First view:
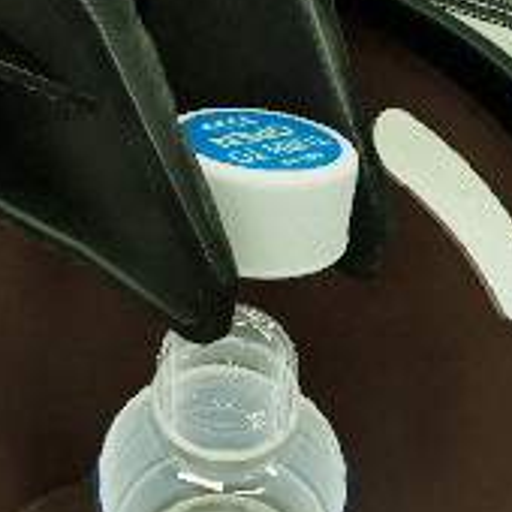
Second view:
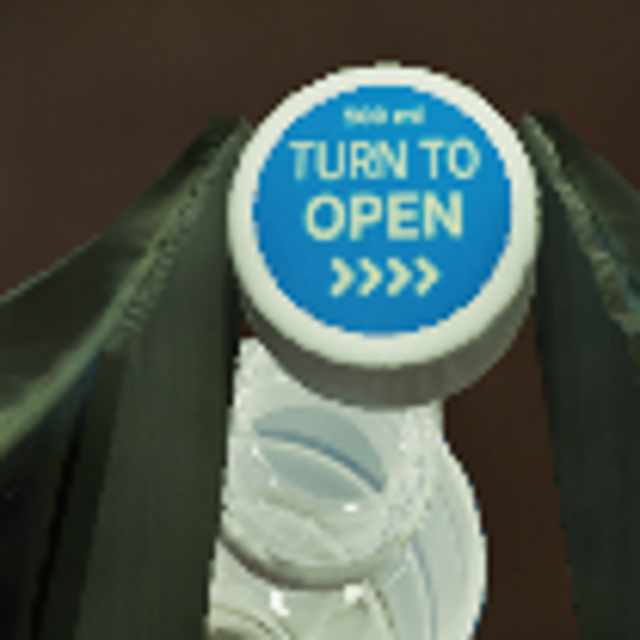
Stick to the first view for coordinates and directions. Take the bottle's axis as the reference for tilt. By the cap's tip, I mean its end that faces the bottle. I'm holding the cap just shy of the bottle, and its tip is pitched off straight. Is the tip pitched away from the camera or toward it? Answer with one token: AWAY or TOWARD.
TOWARD

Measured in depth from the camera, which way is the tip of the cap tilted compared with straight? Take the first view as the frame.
Toward the camera

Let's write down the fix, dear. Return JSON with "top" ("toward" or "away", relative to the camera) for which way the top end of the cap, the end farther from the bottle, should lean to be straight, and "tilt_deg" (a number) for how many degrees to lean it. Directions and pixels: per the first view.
{"top": "toward", "tilt_deg": 17}

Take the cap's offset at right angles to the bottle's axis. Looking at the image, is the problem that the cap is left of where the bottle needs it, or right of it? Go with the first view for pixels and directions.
It's right of it.

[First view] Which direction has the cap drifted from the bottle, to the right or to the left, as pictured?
It has drifted to the right.

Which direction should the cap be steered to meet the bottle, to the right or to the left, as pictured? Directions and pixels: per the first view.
It should be steered to the left.
